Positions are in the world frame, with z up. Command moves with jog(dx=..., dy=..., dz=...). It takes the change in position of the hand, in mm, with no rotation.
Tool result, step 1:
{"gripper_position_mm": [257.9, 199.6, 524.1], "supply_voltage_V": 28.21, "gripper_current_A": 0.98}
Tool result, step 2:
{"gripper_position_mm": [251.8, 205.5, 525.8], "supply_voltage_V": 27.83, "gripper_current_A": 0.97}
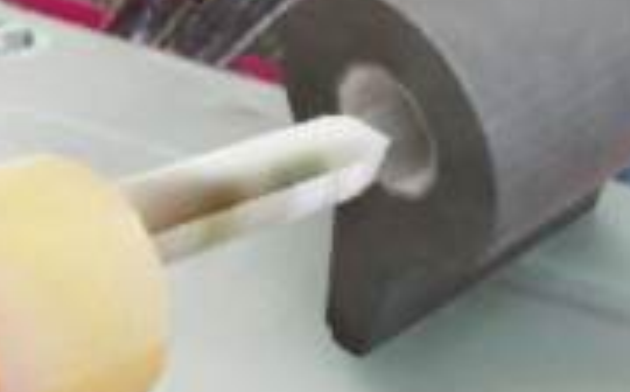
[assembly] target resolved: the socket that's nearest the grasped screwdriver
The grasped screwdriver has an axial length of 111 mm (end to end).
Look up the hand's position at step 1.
[257.9, 199.6, 524.1]
